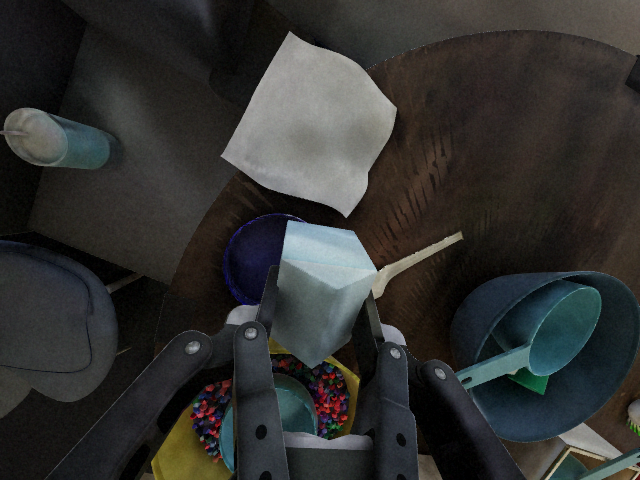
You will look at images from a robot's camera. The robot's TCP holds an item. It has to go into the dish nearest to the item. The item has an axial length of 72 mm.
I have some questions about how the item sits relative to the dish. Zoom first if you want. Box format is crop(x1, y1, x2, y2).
crop(170, 110, 450, 390)
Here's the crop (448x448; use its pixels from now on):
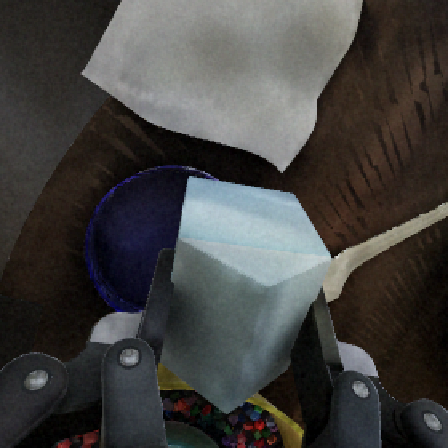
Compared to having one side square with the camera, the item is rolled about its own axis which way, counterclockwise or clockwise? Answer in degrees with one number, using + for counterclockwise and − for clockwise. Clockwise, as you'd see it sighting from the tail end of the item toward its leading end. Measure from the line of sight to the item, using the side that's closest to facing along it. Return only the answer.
-20
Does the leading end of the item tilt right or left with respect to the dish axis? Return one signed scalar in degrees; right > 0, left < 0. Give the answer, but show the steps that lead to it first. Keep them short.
Leading end at (230, 233)
50 mm back along its center line: (242, 306)
If it were straight, that would be at (247, 276)
The difference has a component of 5.8 px left
At about 2.97 px/mm, that's 5.8 / 2.97 = 2.0 mm
Its tail end leans asin(2.0 / 50) = 2° that way, so its leading end points right
Answer: 2
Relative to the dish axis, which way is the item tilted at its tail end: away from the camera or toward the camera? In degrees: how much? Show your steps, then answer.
Leading end at (230, 233)
50 mm back along its center line: (242, 306)
If it were straight, that would be at (247, 276)
The difference has a component of 31.6 px away from the camera
At about 2.77 px/mm, that's 31.6 / 2.77 = 11.4 mm
Its tail end leans asin(11.4 / 50) = 13° that way, so its leading end points toward the camera
Answer: away, 13°
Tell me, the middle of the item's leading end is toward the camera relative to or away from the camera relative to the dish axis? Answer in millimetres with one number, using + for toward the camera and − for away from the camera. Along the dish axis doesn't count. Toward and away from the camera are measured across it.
16.1
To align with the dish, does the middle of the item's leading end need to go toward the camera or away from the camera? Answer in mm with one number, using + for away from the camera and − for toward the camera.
16.1
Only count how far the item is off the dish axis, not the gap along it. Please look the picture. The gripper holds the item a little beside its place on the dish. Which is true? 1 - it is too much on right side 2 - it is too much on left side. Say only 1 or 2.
1
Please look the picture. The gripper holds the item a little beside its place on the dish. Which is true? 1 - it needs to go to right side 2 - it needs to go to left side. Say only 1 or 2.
2
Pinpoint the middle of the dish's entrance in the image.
(171, 250)
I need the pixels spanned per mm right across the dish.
1.9
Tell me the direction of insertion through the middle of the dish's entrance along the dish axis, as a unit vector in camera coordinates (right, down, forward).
[-0.13, -0.21, 0.97]
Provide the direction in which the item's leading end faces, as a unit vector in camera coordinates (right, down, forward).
[-0.10, -0.43, 0.90]
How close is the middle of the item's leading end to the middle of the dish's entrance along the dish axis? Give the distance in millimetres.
Hard to tell from this far: probably 24 to 45 mm. A closer look would help.
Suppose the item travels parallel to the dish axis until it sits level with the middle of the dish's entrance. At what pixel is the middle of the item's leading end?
(224, 218)
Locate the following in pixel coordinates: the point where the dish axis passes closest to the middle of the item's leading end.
(168, 271)
